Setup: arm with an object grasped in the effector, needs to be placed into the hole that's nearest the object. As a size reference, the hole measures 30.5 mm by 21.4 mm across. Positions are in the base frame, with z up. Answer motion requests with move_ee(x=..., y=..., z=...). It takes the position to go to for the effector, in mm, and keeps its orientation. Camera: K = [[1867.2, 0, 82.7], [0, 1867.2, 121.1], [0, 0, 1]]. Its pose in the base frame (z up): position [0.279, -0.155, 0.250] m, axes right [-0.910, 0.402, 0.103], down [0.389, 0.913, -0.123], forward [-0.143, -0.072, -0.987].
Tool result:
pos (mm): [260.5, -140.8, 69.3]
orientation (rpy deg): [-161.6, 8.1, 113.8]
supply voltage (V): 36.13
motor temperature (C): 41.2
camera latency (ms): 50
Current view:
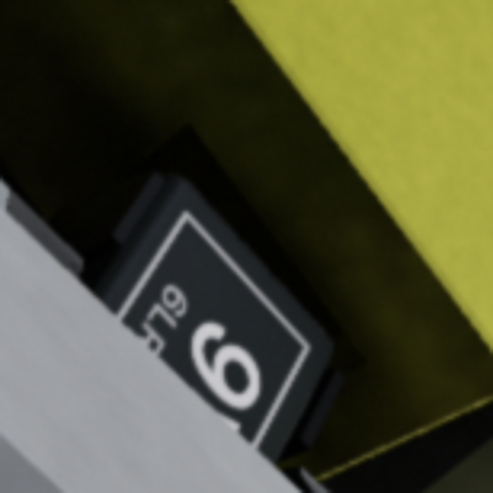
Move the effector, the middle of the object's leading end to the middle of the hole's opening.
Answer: move_ee(x=258.5, y=-139.8, z=64.6)
